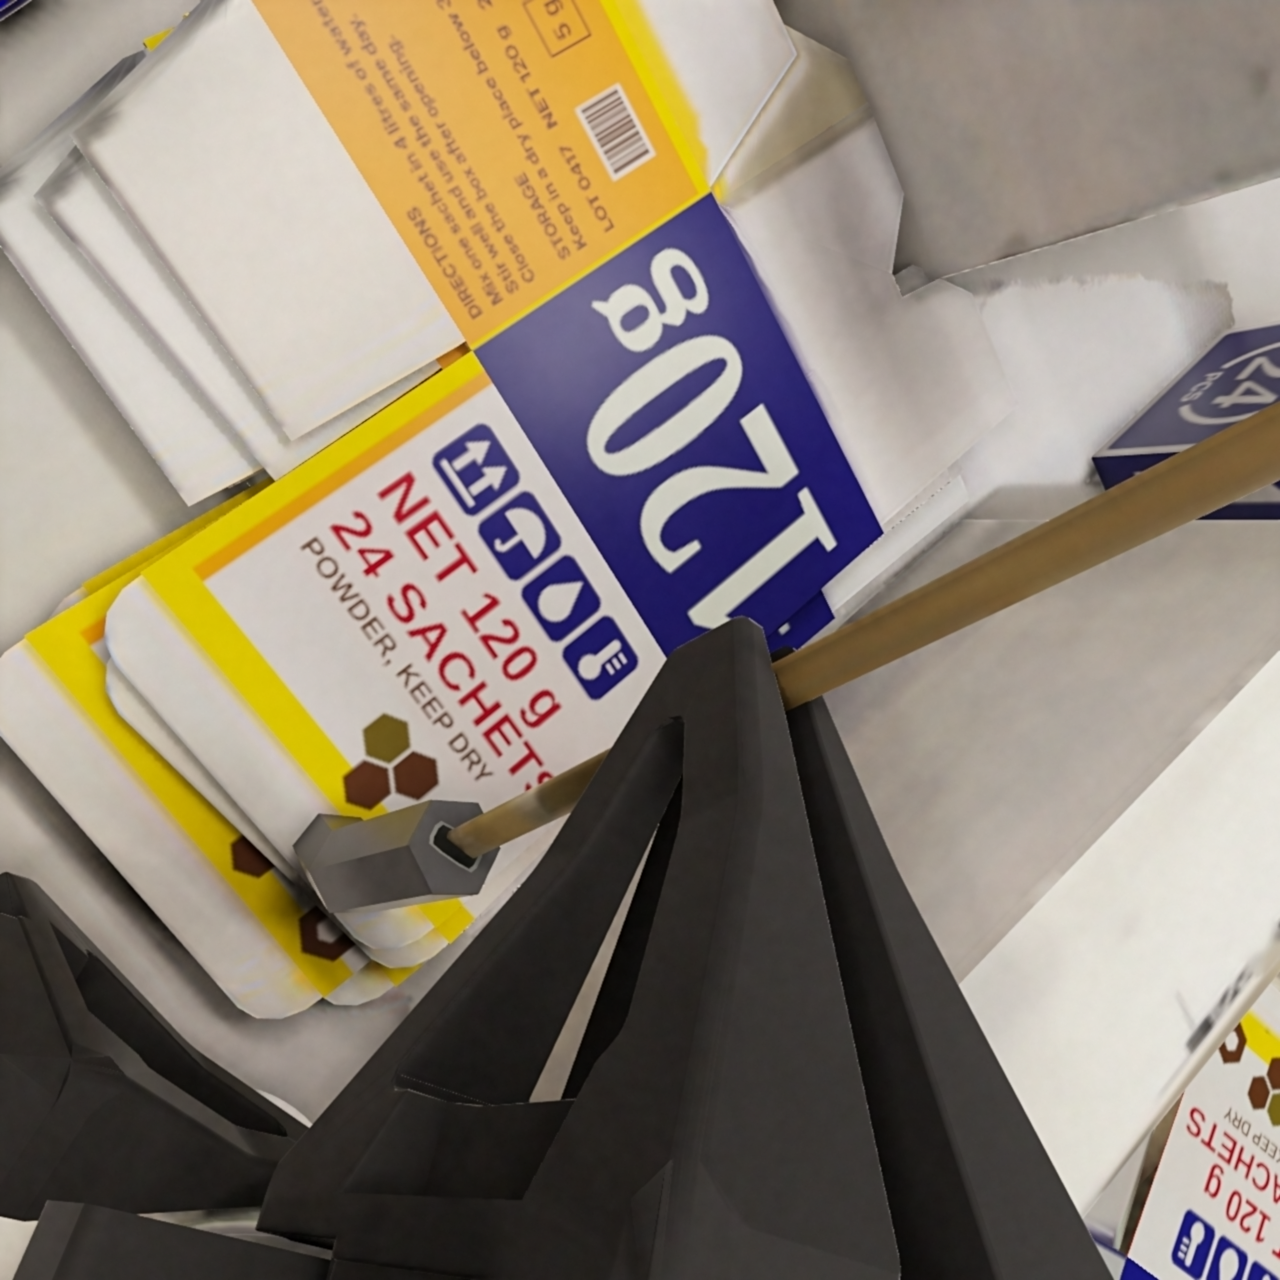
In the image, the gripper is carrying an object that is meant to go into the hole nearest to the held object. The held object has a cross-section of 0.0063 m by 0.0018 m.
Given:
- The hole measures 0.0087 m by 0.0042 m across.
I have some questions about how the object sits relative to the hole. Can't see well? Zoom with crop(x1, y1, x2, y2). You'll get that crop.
crop(400, 770, 560, 930)
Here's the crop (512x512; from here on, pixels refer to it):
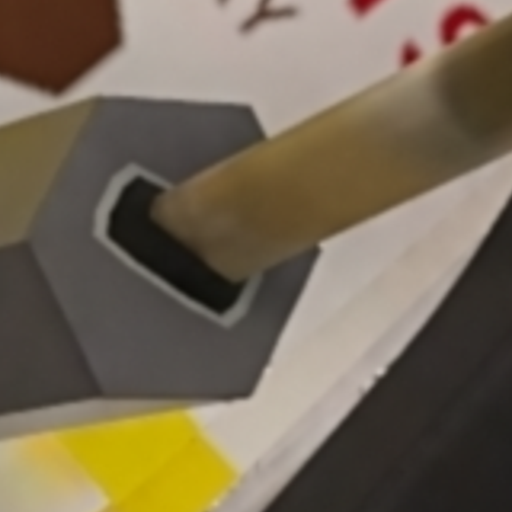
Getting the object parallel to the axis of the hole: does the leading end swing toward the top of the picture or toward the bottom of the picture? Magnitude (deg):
Up, 7°
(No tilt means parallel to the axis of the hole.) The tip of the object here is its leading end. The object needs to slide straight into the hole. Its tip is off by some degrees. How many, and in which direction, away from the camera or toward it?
2 degrees, toward the camera.
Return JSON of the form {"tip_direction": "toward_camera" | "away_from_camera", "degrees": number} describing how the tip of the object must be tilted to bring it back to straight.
{"tip_direction": "away_from_camera", "degrees": 2}
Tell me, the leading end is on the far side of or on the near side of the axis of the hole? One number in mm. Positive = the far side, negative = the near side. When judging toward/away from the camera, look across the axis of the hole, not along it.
1
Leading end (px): (199, 238)
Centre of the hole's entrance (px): (180, 245)
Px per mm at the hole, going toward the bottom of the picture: 19.5
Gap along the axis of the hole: 1 mm
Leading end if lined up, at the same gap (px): (190, 243)
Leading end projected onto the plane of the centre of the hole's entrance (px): (188, 240)
